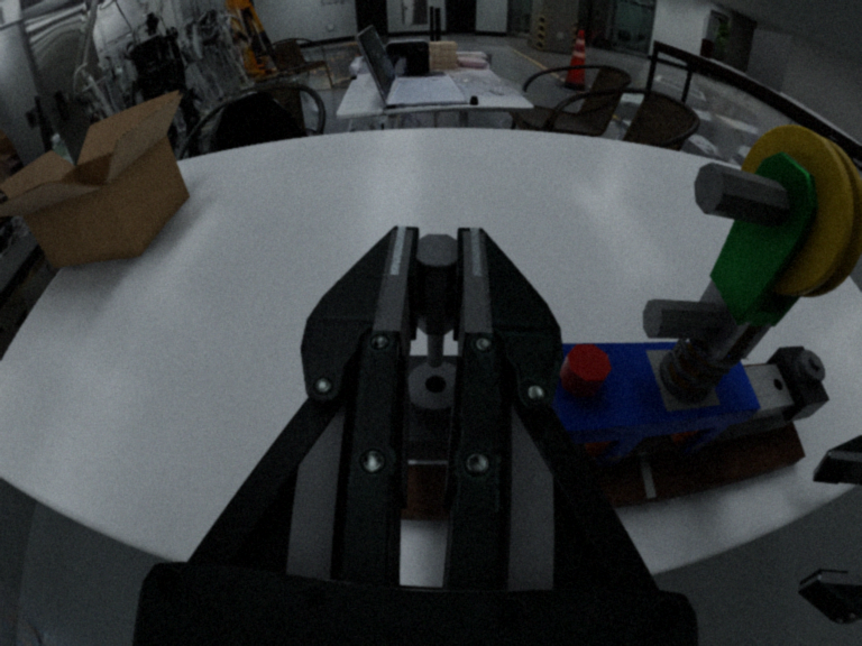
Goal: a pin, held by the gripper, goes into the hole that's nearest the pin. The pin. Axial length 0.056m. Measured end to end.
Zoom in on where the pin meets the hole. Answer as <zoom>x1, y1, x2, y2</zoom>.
<zoom>370, 310, 490, 430</zoom>
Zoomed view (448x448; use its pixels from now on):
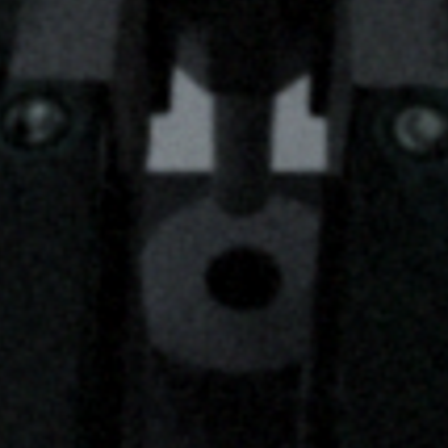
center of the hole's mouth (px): (243, 278)
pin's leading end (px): (241, 197)
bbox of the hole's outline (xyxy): [210, 251, 276, 306]
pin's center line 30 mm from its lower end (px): (245, 6)
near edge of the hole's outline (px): (244, 307)
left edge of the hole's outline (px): (210, 279)
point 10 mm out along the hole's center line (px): (242, 228)
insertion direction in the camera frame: [0.02, 0.66, 0.75]
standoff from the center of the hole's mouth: 13 mm
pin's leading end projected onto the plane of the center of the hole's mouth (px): (242, 262)
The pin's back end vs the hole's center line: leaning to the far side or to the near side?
near side
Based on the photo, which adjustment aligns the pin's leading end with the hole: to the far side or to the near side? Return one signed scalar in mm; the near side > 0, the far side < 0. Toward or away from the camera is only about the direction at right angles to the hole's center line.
2
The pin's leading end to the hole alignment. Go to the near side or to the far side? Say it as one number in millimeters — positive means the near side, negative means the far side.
2
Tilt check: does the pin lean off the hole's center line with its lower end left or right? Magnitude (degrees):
left, 1°
